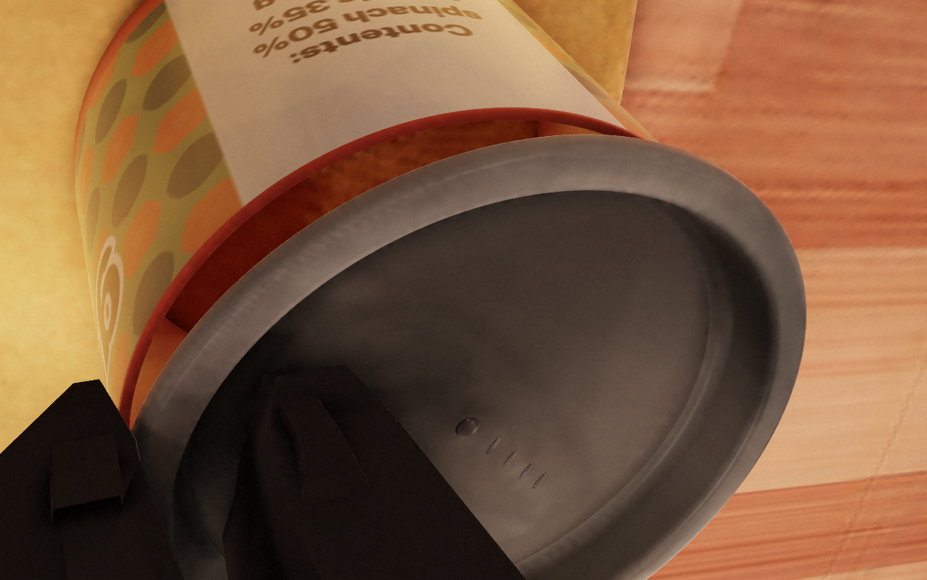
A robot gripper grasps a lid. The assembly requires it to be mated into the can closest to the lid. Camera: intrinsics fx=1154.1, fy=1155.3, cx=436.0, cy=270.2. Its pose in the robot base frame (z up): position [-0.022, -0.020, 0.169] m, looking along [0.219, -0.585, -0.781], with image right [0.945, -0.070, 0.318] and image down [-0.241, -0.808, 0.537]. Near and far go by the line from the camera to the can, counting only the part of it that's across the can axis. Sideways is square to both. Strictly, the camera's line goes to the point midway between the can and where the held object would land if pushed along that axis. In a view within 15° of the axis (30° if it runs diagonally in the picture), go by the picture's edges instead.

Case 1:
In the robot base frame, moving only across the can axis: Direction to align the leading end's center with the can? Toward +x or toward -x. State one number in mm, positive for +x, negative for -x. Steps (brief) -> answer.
Move to the right ≈ -0.7 mm, along [0.96, 0.29, 0.00]
Move further from the camera ≈ 1.5 mm, along [0.29, -0.96, 0.00]
x: -0.7 × 0.96 + 1.5 × 0.29 = -0.2 mm
=> -0.2
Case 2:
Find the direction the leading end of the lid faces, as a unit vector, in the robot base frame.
[-0.05, 0.07, -1.00]
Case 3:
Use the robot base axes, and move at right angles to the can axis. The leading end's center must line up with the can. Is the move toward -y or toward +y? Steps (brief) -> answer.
Move to the right ≈ -0.7 mm, along [0.96, 0.29, 0.00]
Move further from the camera ≈ 1.5 mm, along [0.29, -0.96, 0.00]
y: -0.7 × 0.29 + 1.5 × -0.96 = -1.6 mm
=> -y
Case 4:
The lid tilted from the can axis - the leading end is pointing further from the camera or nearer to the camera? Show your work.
If it were straight, the lid would be seen about 46° from end-on
It's seen about 50° from end-on
Its back end leans 50 - 46 = 4° further from the camera, so its leading end points nearer to the camera
=> nearer
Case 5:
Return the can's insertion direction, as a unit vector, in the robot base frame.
[0.00, 0.00, -1.00]
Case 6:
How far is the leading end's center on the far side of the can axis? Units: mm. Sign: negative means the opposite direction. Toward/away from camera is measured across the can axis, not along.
-1.5
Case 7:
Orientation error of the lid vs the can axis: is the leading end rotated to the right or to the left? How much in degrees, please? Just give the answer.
left, 1°
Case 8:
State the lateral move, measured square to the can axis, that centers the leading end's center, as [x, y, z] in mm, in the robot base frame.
[-0.2, -1.6, 0.0]
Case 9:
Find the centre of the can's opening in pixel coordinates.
(452, 406)
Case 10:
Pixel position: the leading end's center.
(464, 414)
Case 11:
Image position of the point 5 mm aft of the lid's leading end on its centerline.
(485, 451)
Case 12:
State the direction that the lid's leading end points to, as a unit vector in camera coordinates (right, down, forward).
[-0.37, -0.58, 0.72]
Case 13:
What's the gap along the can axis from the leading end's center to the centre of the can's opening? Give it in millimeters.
3.2 mm
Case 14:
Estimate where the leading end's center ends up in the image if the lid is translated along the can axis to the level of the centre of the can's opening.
(453, 393)
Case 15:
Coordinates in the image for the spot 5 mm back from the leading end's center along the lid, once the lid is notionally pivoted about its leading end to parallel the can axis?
(483, 449)
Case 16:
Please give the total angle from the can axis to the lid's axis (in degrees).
5°
